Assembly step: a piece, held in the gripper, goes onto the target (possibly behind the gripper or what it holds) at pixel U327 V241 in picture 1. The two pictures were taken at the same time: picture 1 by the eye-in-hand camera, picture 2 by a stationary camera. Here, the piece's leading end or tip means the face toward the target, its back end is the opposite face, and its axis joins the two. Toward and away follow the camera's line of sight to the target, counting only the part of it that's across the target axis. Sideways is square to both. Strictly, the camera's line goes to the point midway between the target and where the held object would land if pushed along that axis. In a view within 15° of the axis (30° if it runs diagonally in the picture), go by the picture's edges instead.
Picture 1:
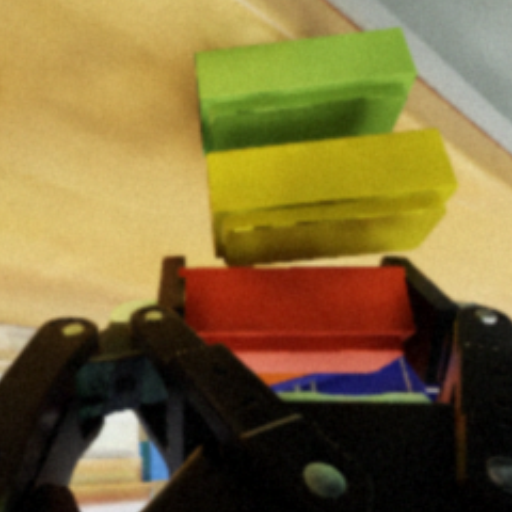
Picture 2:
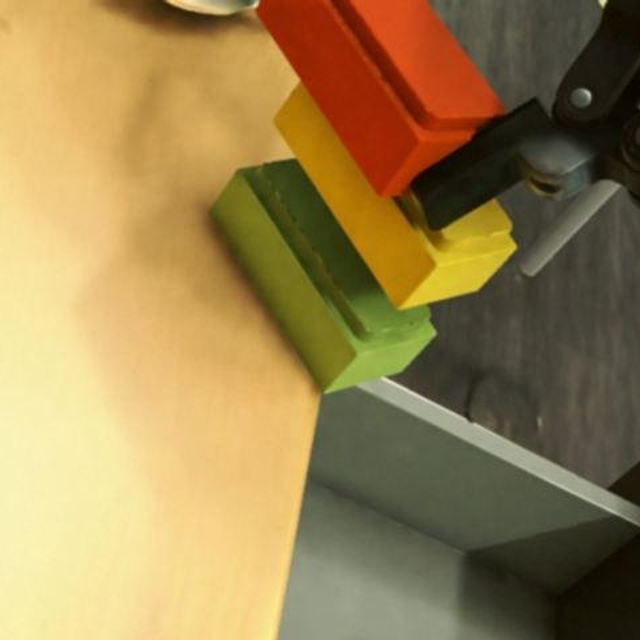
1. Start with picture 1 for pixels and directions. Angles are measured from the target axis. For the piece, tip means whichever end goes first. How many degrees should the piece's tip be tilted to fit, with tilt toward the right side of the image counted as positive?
-3°
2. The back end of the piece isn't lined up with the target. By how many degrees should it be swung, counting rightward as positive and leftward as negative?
+3°
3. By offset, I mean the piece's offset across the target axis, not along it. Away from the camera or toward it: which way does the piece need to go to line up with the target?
toward
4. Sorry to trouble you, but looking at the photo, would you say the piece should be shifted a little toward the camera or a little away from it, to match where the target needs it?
toward
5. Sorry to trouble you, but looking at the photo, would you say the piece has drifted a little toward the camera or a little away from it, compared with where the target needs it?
away
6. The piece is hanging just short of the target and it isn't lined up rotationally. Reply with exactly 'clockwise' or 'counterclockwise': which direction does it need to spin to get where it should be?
counterclockwise
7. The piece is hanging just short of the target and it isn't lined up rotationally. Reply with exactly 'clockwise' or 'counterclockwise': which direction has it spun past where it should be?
clockwise
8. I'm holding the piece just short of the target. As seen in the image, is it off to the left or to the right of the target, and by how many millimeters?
To the left, 15.6 mm
